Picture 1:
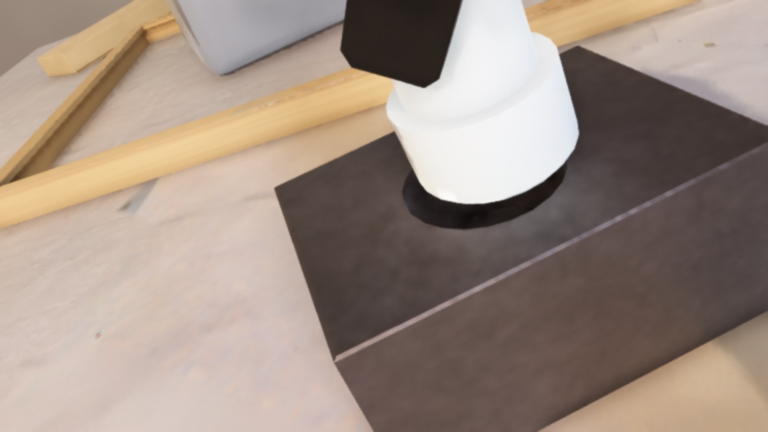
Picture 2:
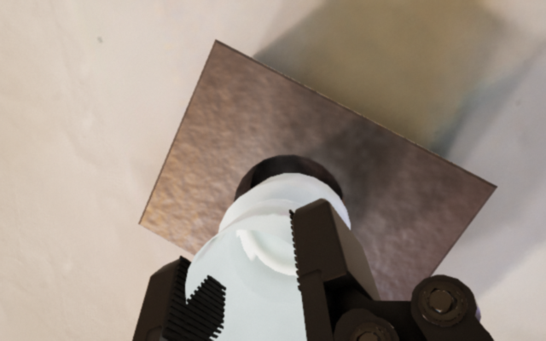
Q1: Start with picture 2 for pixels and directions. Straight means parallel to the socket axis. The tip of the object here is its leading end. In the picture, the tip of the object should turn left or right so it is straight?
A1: left
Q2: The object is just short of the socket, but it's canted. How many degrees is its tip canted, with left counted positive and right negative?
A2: -5°
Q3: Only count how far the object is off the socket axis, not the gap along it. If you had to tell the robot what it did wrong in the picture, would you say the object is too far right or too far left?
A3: I'd say it's too far right.
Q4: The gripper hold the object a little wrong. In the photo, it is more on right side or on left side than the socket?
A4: Right side
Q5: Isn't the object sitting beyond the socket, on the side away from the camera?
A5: Yes
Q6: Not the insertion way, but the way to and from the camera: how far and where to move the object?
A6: 3.0 mm closer to the camera
